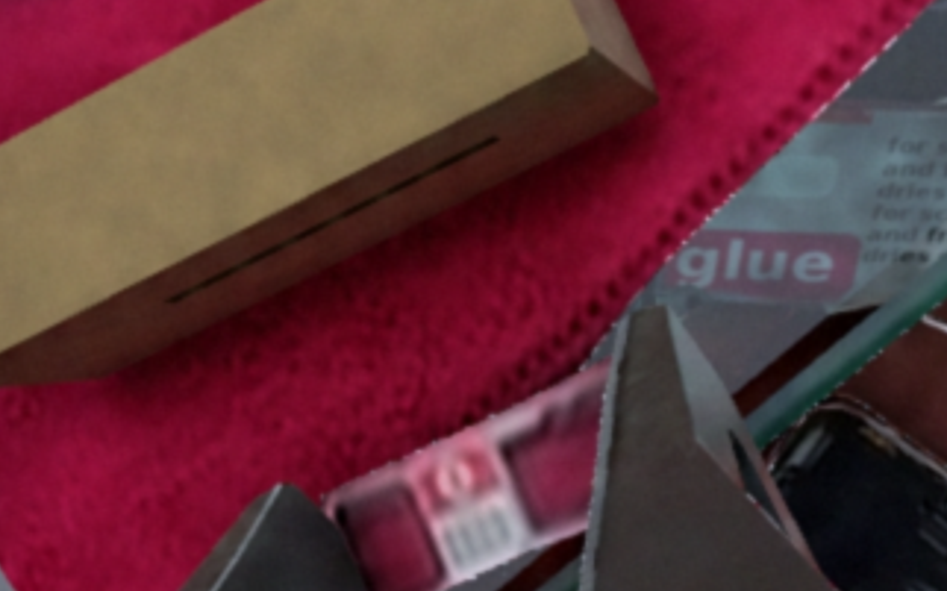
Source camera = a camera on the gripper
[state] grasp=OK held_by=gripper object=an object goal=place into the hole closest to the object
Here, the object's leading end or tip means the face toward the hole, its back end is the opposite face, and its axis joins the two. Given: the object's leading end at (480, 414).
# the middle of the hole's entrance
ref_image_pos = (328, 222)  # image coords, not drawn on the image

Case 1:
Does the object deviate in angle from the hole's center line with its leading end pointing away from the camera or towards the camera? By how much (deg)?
Towards, 1 degree

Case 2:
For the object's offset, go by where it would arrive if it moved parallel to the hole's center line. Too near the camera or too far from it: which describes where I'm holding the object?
Too near the camera.

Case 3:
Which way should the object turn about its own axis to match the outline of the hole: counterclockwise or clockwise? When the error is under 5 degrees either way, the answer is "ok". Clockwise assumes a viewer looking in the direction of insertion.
ok

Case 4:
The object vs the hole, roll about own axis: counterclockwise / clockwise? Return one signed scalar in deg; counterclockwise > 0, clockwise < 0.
4

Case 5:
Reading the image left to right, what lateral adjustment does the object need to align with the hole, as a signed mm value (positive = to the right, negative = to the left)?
-7.2 mm

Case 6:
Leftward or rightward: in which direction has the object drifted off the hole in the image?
Rightward

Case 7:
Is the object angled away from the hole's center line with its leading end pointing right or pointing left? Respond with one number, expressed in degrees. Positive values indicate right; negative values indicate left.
-1
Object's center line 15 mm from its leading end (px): (538, 545)
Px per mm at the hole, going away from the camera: 1.8
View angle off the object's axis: 88 degrees

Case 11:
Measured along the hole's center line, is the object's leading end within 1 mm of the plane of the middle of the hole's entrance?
No
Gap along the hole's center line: 27.2 mm
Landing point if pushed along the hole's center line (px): (383, 186)
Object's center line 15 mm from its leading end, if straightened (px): (537, 546)
